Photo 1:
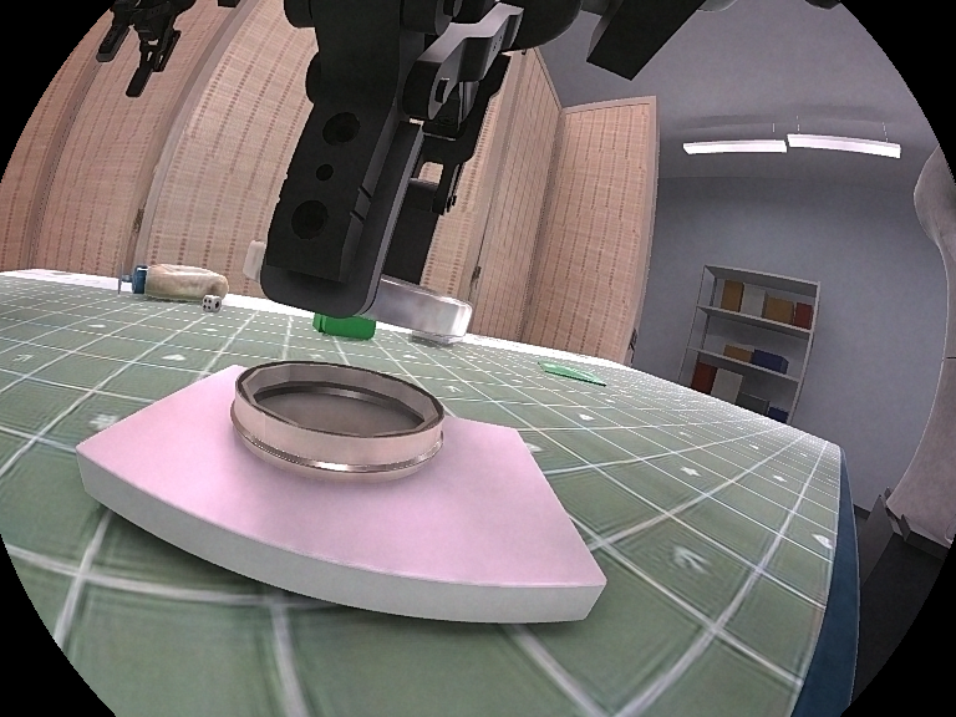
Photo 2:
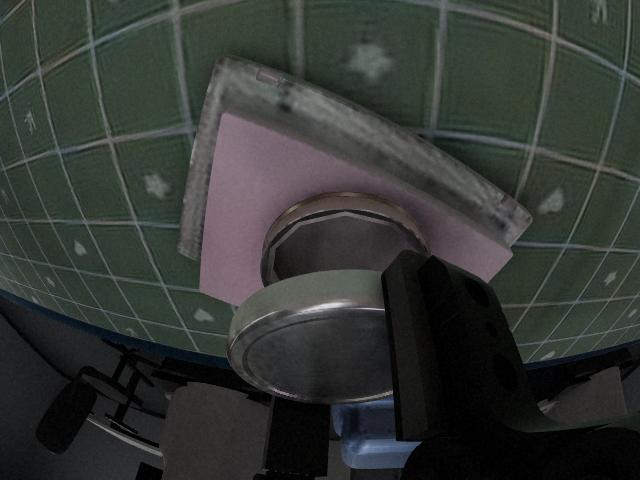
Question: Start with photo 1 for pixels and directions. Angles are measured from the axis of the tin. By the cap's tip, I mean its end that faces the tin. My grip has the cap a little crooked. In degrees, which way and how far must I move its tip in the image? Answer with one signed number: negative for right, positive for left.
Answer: -5°
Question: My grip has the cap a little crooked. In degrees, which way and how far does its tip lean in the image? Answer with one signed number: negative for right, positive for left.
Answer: 5°
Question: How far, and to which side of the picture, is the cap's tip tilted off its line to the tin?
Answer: 5° to the left
